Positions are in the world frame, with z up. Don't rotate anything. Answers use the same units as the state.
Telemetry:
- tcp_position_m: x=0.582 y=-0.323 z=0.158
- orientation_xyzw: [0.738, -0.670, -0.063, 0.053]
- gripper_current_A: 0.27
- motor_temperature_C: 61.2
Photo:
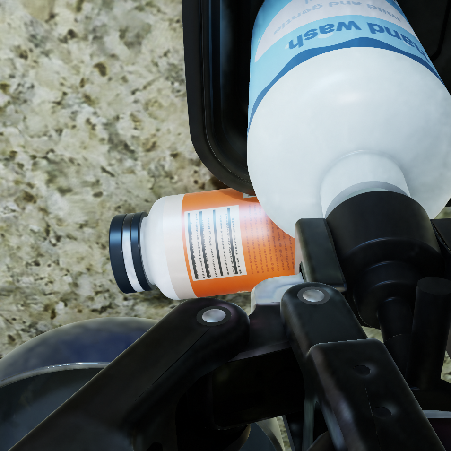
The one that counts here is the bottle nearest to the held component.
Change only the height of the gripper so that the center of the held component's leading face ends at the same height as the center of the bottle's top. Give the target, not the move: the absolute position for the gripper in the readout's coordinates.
x=0.582 y=-0.323 z=0.147
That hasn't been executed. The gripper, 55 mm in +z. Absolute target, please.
x=0.582 y=-0.323 z=0.213
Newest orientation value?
[0.738, -0.670, -0.063, 0.053]
